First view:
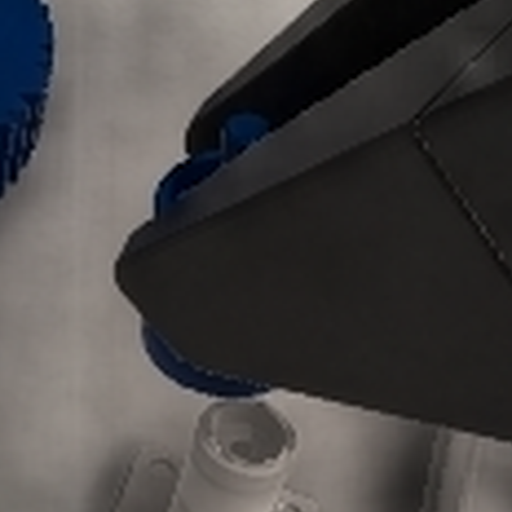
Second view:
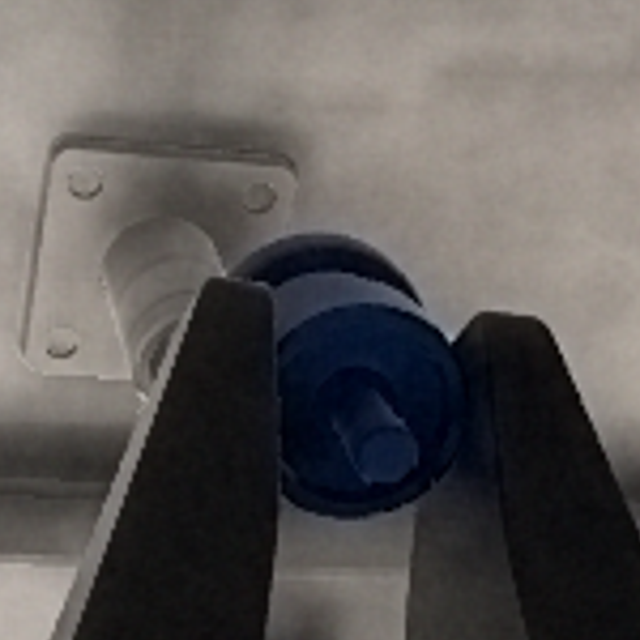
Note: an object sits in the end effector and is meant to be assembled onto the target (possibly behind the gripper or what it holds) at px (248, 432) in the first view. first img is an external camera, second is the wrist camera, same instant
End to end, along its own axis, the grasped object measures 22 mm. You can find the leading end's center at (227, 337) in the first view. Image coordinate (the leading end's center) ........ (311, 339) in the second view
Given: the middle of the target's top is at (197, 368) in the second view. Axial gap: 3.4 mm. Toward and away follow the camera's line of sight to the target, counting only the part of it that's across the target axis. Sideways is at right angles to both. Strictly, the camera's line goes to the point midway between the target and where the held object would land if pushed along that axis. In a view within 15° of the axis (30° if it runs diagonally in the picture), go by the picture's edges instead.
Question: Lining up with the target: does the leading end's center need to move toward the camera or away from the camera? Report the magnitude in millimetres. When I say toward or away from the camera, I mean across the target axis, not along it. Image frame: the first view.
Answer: Toward, 6.1 mm

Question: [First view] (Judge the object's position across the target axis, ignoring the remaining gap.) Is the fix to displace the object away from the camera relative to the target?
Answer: No

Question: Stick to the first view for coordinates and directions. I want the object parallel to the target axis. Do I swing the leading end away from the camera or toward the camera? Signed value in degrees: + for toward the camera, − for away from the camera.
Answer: +3

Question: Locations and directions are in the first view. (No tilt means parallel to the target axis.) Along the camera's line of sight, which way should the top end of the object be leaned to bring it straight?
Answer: Away from the camera

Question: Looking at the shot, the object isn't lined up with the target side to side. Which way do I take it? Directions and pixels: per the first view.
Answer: Right

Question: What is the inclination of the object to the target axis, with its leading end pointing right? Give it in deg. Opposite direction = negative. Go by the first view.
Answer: +9

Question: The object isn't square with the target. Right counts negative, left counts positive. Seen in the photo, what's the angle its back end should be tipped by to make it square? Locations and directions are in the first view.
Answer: -9°
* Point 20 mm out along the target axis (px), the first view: (316, 251)
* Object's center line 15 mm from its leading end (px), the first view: (241, 197)
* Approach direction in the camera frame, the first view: [-0.24, 0.67, 0.70]
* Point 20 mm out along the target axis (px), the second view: (259, 529)
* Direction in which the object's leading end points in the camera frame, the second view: [-0.19, -0.13, 0.97]
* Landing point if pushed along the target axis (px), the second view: (299, 315)
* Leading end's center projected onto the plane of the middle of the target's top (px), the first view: (218, 365)
